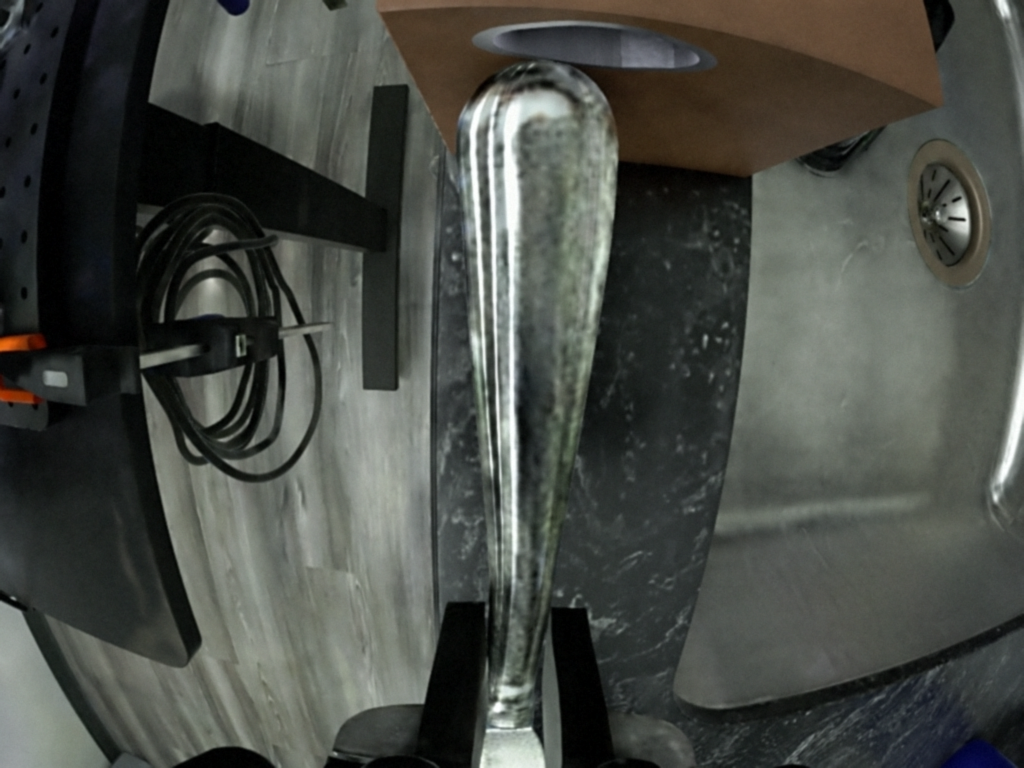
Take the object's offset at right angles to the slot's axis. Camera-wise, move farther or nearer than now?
Nearer

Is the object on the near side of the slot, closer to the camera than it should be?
No

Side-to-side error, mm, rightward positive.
-7.6 mm

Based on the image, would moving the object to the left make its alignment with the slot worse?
Yes

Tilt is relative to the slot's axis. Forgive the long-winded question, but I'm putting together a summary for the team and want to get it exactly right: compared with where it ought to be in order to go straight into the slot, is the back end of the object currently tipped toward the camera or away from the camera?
Away
